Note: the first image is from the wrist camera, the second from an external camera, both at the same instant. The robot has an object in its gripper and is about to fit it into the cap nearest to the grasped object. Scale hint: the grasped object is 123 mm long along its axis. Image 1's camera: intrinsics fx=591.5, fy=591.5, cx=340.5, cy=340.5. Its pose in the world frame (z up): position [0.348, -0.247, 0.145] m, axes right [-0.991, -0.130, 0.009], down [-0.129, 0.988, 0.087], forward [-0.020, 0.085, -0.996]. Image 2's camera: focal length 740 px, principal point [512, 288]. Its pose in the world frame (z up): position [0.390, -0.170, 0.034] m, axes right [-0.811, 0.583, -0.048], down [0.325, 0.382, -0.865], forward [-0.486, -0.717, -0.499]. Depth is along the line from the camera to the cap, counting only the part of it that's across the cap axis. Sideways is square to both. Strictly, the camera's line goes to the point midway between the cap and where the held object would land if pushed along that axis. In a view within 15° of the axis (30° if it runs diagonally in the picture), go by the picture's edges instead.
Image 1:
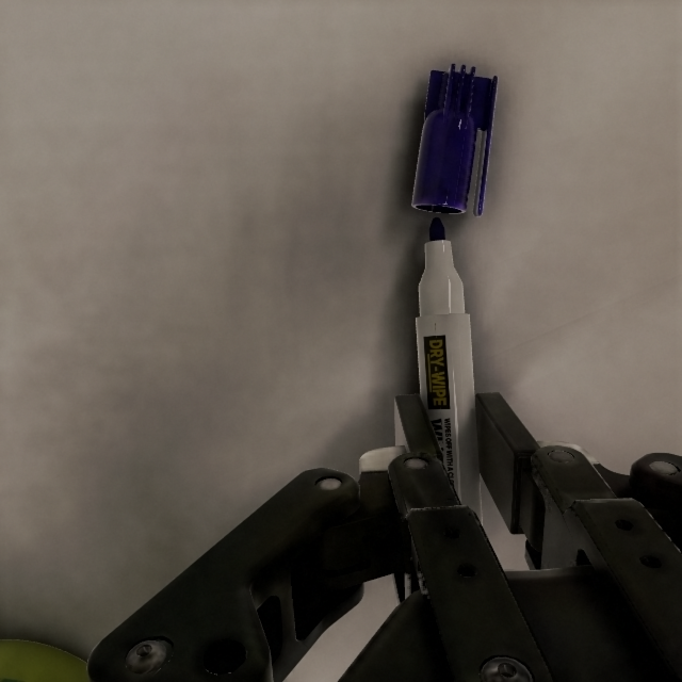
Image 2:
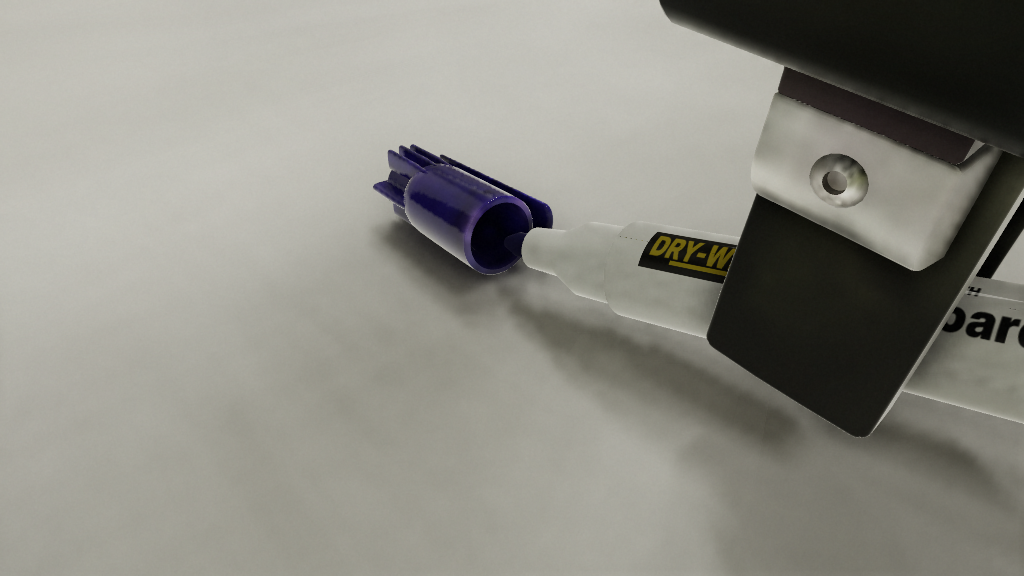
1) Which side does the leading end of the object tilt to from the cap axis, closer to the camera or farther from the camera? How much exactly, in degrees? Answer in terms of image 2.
Closer, 3°
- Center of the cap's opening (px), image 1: [438, 208]
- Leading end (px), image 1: [436, 216]
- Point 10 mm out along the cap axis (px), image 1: [433, 244]
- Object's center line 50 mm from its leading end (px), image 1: [447, 392]
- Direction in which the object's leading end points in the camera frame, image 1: [-0.05, -1.00, 0.05]
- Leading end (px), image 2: [505, 241]
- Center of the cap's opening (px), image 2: [500, 236]
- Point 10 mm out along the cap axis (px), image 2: [532, 255]
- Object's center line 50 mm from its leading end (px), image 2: [762, 296]
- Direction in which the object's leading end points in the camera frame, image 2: [-0.71, -0.19, 0.68]
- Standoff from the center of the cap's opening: 2.3 mm
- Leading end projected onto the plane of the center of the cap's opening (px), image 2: [498, 237]
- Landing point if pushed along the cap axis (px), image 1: [437, 208]
